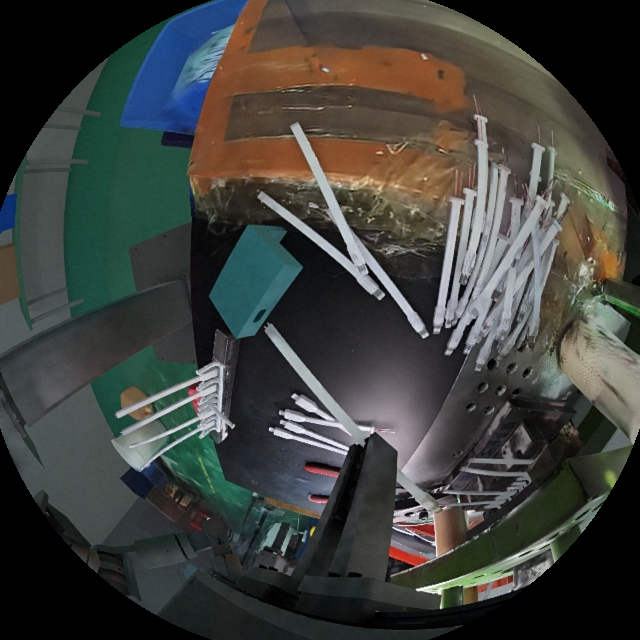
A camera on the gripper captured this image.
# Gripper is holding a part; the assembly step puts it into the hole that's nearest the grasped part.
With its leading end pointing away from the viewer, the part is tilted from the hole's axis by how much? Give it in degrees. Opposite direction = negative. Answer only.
-5

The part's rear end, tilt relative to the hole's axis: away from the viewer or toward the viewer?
Away
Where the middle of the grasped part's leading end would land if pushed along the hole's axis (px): (260, 317)

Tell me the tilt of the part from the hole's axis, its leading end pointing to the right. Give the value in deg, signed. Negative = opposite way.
-1
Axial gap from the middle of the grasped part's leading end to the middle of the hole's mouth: 6.0 mm
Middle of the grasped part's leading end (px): (266, 324)
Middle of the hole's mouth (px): (259, 316)
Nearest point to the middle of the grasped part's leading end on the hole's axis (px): (265, 323)
